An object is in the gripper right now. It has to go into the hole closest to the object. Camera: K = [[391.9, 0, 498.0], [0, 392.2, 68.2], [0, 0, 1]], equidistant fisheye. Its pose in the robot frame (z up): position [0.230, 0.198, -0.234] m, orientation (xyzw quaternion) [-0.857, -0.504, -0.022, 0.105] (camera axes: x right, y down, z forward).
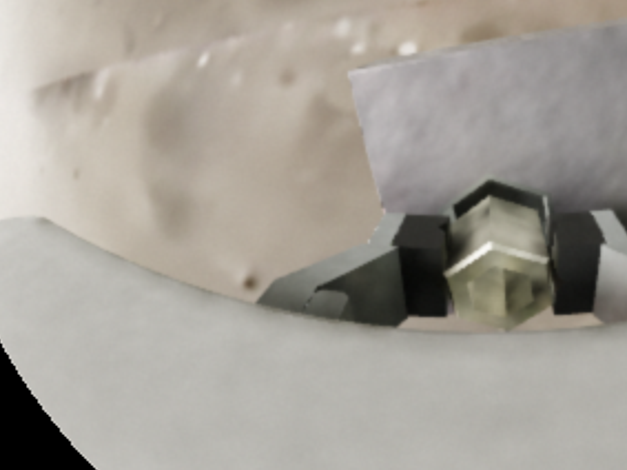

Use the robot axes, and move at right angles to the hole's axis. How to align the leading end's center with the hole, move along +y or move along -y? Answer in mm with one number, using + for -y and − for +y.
-1.1
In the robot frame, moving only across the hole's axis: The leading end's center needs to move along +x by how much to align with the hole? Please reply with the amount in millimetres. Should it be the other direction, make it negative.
-1.5
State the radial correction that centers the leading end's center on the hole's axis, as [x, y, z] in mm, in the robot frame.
[-1.5, 1.1, 0.6]
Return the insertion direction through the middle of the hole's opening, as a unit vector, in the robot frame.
[-0.19, 0.25, -0.95]
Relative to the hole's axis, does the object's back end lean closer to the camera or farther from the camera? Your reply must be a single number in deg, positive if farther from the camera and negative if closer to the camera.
-1.3
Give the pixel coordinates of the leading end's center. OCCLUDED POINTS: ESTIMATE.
(498, 237)
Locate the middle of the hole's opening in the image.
(499, 230)
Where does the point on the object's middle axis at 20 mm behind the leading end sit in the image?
(500, 287)
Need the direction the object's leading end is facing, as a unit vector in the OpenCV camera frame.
[-0.02, -0.11, 0.99]
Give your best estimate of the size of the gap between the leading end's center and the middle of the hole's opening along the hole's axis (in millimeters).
0.6 mm
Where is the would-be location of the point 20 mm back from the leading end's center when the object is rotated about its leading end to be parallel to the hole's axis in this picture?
(499, 288)
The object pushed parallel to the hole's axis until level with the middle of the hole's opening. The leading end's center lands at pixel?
(498, 236)
